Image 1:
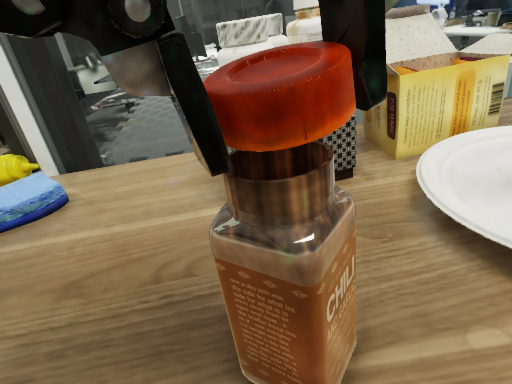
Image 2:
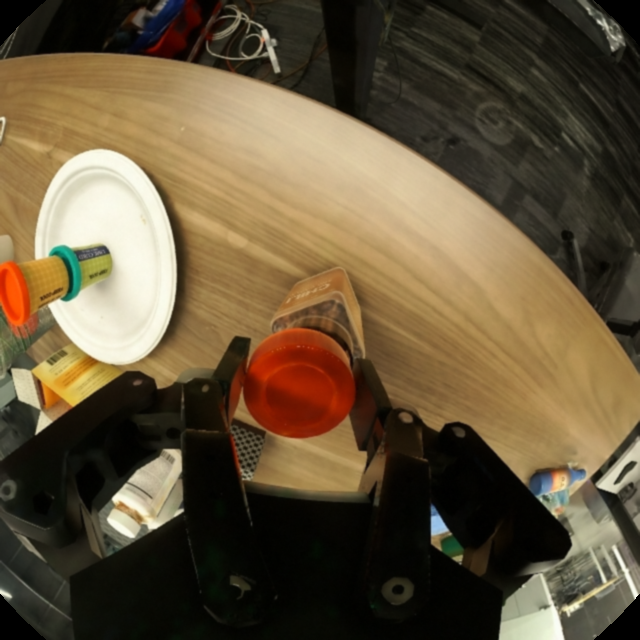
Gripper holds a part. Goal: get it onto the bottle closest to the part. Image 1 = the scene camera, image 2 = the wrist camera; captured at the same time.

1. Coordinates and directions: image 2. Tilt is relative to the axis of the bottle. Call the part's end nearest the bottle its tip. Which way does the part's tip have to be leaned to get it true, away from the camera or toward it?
Toward

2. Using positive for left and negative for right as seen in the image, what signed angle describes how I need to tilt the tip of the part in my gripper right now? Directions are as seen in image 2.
-7.6°

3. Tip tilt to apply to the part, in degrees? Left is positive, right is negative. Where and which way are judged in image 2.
-7.6°

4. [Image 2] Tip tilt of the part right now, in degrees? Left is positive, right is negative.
+7.6°

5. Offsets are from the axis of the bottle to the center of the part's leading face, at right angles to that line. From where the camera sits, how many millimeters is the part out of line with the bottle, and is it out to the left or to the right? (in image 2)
4.6 mm, to the left

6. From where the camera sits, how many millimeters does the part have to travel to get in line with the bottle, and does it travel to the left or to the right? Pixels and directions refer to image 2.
4.6 mm, to the right
